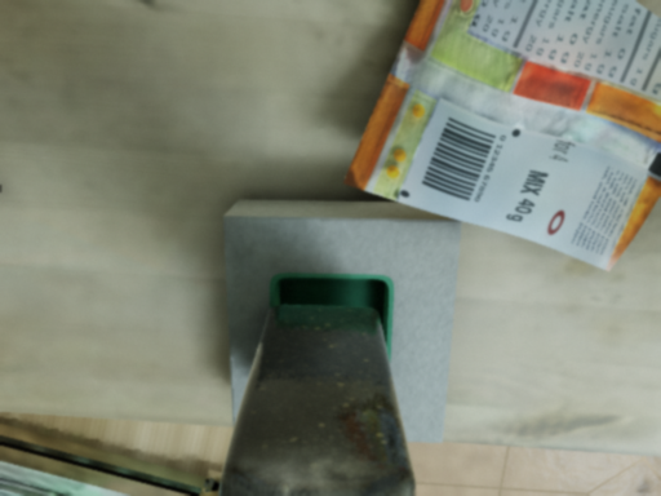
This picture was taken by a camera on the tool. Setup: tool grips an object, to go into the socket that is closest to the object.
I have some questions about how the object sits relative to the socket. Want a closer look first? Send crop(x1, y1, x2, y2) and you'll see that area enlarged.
crop(180, 216, 460, 496)
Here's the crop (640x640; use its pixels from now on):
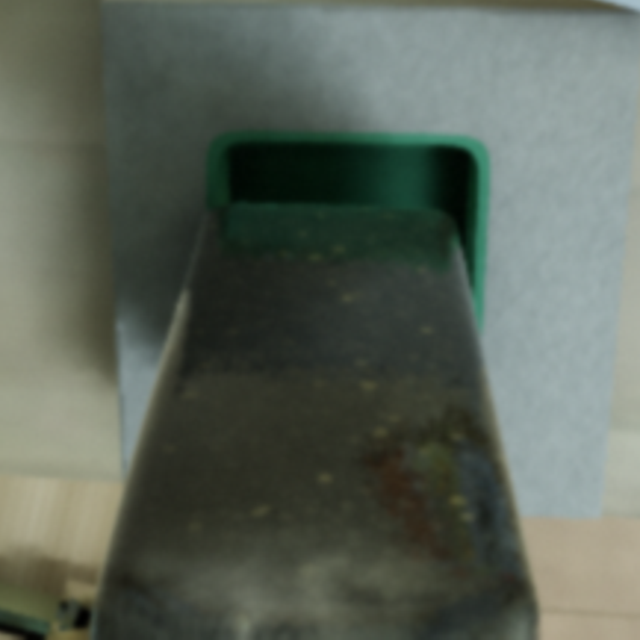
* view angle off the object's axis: 28°

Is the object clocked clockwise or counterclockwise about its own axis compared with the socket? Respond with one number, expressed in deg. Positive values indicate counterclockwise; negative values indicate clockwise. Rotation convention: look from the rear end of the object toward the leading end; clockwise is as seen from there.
-1

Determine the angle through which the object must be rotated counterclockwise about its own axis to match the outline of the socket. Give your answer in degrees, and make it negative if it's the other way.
1
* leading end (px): (327, 312)
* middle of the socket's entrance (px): (346, 259)

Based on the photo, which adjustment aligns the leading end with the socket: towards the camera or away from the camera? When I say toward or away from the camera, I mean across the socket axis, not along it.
towards

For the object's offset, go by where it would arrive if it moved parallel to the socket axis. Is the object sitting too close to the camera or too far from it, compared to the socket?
Too far

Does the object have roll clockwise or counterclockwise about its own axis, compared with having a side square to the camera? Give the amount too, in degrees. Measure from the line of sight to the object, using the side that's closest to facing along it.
0°
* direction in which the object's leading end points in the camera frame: [0.00, -0.28, 0.96]
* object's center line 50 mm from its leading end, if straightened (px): (318, 450)
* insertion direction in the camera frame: [0.02, -0.28, 0.96]
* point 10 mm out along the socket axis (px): (345, 280)
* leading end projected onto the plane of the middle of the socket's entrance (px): (327, 310)
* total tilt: 1°
